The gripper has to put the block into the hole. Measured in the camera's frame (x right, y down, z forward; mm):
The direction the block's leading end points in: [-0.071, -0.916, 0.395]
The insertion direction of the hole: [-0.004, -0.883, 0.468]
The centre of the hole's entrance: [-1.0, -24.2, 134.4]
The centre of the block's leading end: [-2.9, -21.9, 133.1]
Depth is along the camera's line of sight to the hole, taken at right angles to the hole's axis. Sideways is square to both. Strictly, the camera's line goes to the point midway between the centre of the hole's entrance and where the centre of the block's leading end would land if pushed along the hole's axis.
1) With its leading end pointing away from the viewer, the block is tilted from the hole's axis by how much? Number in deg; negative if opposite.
-4.5

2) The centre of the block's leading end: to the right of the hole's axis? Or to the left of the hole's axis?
Left

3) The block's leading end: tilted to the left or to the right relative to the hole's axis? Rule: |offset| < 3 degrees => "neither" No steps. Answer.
Left
